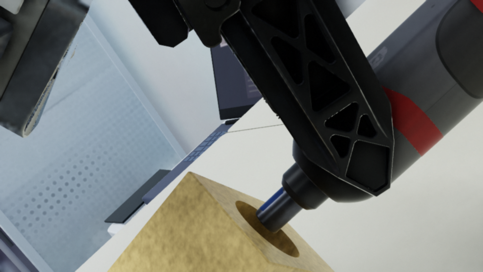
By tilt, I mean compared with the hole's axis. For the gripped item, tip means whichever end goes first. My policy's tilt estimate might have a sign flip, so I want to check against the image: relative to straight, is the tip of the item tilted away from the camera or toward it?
The tip is tilted away from the camera.

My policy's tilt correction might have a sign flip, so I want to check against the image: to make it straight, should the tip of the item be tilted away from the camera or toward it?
The tip should be tilted toward the camera.

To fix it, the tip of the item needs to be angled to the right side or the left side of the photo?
It needs to be angled to the right side.

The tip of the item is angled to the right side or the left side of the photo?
It is angled to the left side.

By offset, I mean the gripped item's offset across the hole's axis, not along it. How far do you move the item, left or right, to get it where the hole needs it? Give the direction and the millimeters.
1.9 mm right

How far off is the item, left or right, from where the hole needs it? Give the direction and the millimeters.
1.9 mm left

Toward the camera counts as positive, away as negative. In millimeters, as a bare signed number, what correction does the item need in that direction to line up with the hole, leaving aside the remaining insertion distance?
-3.1

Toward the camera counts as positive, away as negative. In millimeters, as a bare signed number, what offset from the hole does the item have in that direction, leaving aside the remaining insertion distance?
3.1
